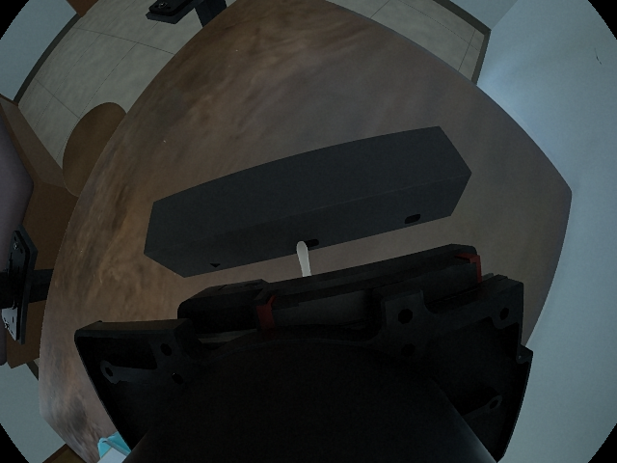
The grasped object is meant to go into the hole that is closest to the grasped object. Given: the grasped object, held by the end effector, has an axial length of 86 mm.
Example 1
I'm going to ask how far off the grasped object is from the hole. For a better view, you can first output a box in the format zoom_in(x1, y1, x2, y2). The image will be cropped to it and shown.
zoom_in(240, 210, 340, 310)
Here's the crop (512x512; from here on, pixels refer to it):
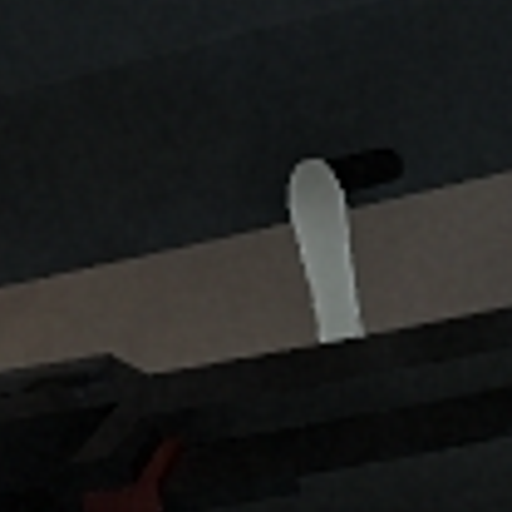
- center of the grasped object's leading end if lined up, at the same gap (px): [363, 195]
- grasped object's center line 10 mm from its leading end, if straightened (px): [322, 242]

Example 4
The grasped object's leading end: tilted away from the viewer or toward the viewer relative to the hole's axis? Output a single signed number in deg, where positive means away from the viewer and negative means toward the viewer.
-5.2
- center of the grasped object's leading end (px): [309, 163]

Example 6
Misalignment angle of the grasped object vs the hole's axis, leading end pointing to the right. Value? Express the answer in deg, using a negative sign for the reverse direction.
-1.3
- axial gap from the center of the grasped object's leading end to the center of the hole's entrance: 3.3 mm
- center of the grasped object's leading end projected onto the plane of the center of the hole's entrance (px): [305, 139]

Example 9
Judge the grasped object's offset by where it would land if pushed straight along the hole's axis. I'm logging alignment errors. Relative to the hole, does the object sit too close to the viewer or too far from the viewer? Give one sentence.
It sits too close to the viewer.

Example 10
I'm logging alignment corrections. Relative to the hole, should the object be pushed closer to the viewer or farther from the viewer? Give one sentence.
It should be pushed farther from the viewer.
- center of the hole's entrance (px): [359, 171]
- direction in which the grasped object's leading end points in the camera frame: [-0.18, -0.89, 0.41]
